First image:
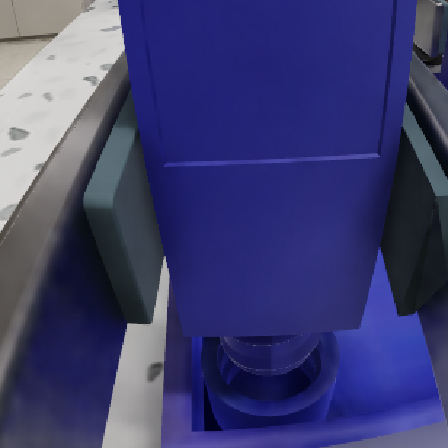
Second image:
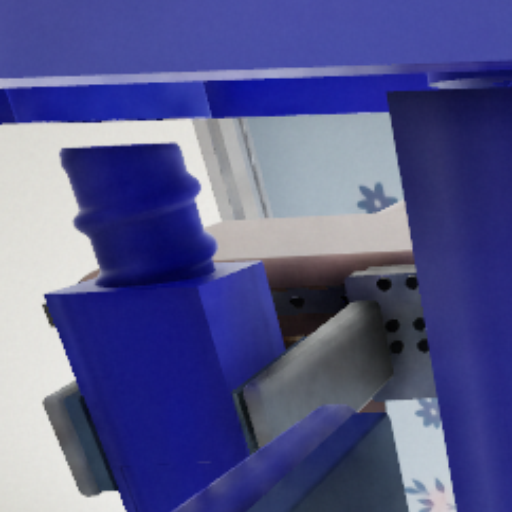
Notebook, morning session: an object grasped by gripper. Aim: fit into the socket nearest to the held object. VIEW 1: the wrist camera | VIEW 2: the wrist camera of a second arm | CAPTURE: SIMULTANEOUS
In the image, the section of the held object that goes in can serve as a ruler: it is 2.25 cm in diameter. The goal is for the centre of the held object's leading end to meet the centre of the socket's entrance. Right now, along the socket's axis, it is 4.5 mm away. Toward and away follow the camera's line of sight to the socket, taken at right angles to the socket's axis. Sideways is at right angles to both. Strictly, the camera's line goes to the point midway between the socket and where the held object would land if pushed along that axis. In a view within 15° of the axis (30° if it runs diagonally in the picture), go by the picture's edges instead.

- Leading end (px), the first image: [268, 338]
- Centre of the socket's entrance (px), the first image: [270, 354]
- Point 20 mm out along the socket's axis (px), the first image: [269, 307]
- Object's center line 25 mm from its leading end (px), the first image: [268, 271]
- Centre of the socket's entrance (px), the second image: [119, 120]
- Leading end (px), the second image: [119, 145]
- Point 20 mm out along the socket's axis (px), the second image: [150, 226]
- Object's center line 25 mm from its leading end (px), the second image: [160, 273]
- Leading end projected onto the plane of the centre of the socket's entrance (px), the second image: [112, 120]
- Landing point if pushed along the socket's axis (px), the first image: [268, 348]

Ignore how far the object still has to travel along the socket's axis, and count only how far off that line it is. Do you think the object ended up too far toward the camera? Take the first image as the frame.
No
